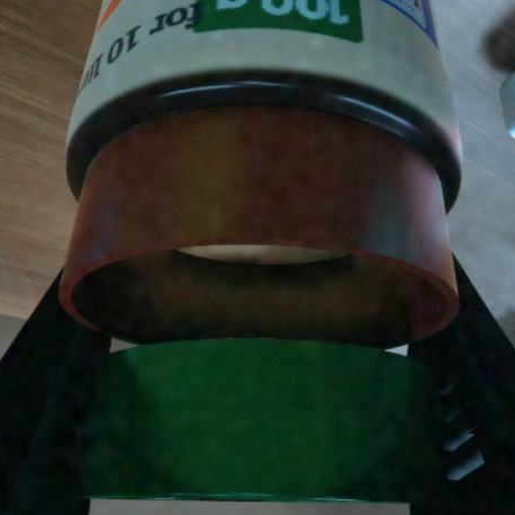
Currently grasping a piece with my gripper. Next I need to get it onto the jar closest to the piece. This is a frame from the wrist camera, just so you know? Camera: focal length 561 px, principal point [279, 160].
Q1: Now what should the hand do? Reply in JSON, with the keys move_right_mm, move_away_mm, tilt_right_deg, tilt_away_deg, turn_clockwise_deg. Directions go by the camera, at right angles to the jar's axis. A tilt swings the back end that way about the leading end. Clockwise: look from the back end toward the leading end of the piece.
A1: {"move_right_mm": -0.8, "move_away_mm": -31.8, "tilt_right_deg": 0, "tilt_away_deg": 0, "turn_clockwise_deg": 0}
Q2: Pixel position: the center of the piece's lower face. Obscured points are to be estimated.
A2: [262, 380]
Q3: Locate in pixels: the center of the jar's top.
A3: [260, 317]
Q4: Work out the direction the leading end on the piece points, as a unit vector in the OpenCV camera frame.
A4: [0.01, -0.85, 0.52]
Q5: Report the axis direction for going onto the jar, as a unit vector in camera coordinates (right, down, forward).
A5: [0.02, -0.85, 0.53]
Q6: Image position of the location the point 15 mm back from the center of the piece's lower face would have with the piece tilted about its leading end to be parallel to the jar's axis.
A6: [260, 466]
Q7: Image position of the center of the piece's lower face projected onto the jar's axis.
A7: [259, 338]
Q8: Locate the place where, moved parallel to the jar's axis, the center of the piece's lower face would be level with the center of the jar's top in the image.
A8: [263, 363]
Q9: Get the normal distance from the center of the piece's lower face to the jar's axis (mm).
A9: 32
